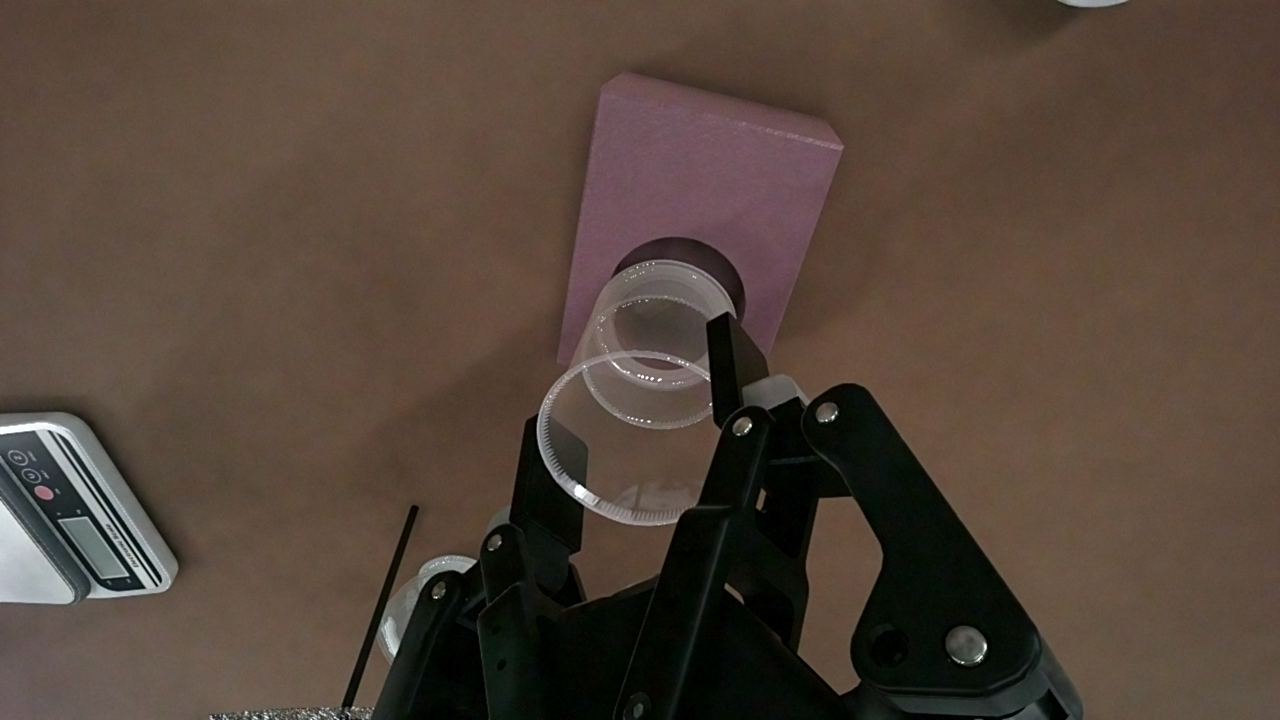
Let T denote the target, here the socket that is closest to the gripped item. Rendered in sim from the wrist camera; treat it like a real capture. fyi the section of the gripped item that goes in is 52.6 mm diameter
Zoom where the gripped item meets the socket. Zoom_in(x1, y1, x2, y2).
zoom_in(500, 170, 820, 490)
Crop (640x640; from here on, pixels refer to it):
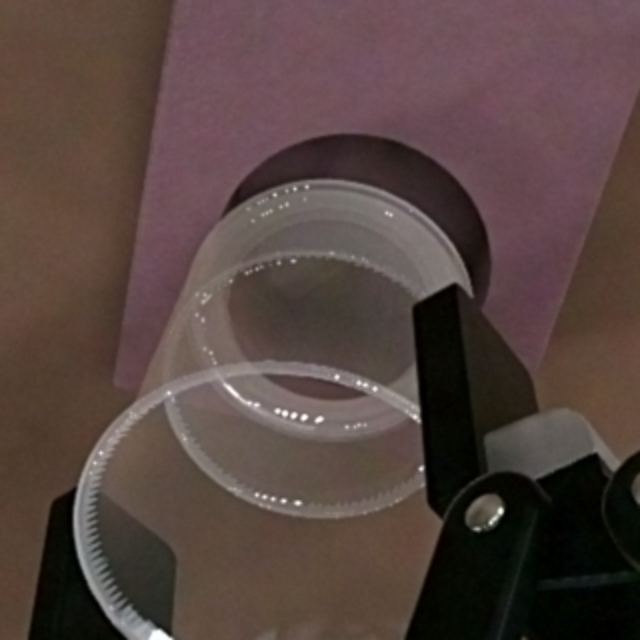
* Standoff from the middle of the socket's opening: 15.1 mm
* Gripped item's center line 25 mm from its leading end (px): (316, 377)
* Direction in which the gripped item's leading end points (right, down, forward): [0.12, -0.51, 0.85]

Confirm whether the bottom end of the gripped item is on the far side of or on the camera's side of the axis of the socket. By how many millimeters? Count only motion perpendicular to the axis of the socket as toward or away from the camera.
2.1 mm to the far side

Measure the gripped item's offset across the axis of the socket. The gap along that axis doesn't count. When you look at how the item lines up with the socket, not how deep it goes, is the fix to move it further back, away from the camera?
No
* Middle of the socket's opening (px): (350, 267)
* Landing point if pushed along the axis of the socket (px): (337, 274)

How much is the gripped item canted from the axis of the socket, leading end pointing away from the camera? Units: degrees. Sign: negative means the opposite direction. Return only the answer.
-0.6
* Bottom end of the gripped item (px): (329, 309)
